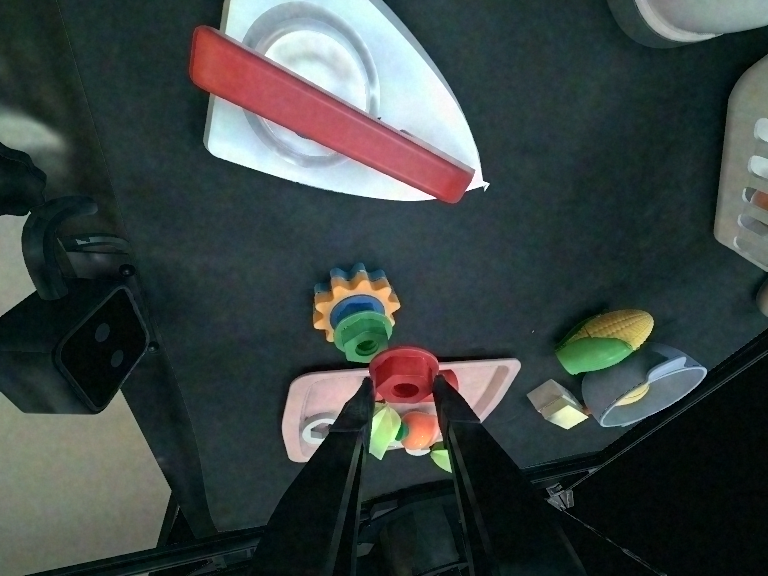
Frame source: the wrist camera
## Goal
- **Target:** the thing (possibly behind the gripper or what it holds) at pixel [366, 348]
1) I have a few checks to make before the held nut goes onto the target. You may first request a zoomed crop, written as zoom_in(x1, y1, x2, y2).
zoom_in(300, 280, 480, 460)
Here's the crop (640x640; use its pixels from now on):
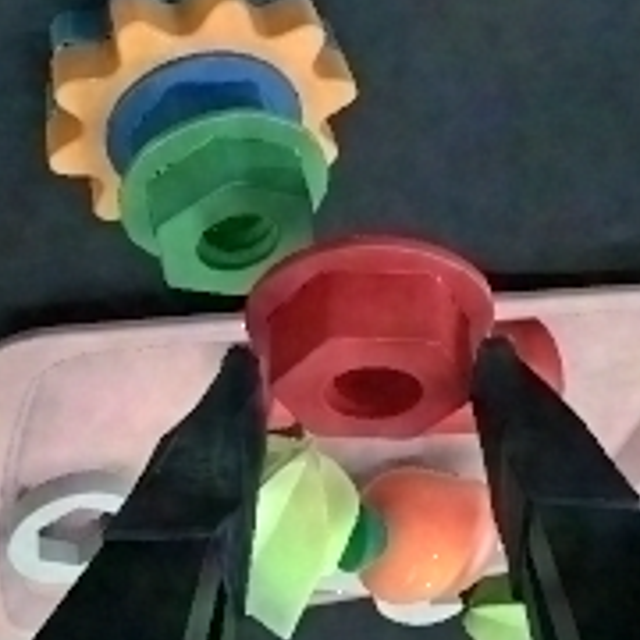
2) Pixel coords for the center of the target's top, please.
(237, 244)
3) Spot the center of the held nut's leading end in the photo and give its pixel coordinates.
(368, 310)
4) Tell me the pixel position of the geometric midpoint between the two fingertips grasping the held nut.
(363, 346)
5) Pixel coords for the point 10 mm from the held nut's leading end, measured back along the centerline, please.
(372, 375)
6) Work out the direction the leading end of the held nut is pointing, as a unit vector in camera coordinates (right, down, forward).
[0.00, -0.66, 0.75]
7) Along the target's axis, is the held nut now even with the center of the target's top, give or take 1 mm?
no
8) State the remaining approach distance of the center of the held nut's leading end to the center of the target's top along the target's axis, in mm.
19.8 mm
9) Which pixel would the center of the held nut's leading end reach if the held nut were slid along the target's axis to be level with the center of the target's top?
(331, 205)
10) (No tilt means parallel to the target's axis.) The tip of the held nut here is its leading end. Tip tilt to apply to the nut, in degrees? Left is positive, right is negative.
+14°
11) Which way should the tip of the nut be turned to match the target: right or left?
Left
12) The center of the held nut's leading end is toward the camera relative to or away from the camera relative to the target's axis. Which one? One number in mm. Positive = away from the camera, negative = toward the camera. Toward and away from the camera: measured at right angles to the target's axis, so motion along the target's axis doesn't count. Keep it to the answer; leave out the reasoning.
-2.2
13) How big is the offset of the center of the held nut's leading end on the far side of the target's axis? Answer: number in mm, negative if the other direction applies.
-2.2
